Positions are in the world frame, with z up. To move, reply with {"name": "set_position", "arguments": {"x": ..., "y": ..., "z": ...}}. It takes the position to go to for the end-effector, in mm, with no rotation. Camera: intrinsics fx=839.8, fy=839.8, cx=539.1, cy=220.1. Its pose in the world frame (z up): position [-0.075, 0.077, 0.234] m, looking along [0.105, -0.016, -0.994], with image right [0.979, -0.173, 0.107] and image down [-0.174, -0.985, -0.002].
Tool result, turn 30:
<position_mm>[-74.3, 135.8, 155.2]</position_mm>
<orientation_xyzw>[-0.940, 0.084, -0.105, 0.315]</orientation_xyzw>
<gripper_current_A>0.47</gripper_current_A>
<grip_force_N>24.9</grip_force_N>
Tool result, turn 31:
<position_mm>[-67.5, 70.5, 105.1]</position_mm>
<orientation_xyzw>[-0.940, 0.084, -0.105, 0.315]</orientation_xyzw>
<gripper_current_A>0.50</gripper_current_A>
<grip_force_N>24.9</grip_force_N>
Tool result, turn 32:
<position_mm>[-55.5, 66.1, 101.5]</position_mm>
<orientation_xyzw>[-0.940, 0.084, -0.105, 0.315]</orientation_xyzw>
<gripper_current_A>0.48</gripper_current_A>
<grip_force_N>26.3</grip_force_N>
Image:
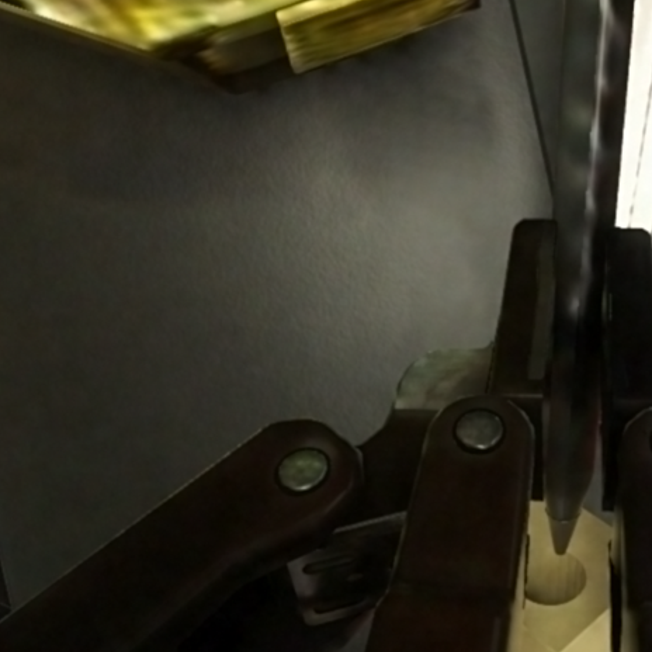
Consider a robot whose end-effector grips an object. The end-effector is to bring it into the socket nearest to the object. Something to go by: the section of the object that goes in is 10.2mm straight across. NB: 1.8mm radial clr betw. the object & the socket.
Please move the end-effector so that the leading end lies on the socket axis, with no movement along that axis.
{"name": "set_position", "arguments": {"x": -57.9, "y": 65.5, "z": 104.0}}
